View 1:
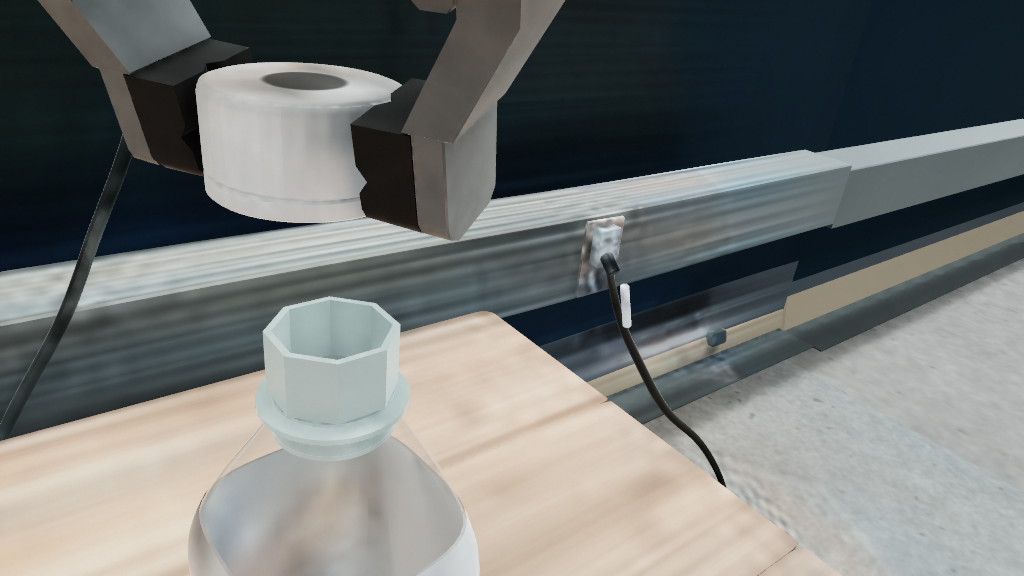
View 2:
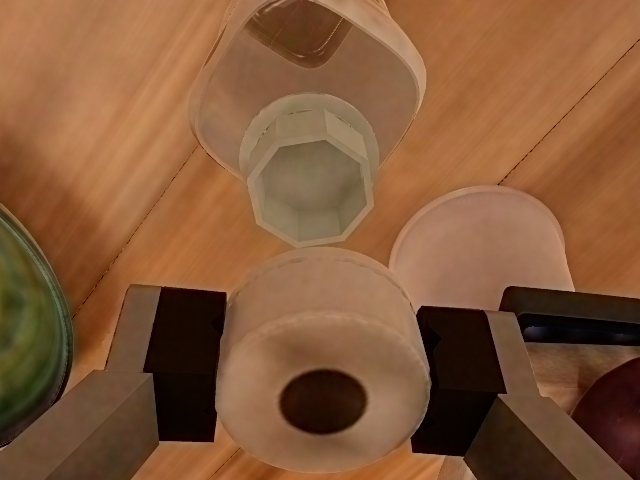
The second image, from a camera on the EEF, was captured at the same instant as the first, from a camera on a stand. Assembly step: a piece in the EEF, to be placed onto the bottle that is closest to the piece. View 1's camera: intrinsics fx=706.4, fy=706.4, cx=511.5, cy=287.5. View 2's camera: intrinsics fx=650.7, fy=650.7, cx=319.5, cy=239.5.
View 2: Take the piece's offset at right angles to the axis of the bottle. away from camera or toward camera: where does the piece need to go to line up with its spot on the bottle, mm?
toward camera, 9.0 mm

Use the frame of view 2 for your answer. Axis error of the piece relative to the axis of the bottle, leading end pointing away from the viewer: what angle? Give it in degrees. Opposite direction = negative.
-0.2
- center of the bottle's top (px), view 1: (333, 327)
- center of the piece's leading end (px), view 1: (308, 187)
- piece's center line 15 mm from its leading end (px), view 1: (305, 96)
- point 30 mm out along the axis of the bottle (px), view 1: (331, 182)
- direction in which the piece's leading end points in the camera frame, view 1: [-0.10, 0.89, 0.45]
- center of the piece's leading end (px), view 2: (319, 326)
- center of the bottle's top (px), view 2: (311, 192)
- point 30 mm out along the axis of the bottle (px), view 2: (315, 275)
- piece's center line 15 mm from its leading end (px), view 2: (322, 391)
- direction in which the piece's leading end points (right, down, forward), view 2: [-0.04, -0.51, 0.86]
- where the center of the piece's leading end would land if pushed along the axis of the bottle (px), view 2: (313, 231)
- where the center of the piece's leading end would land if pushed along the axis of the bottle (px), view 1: (313, 350)
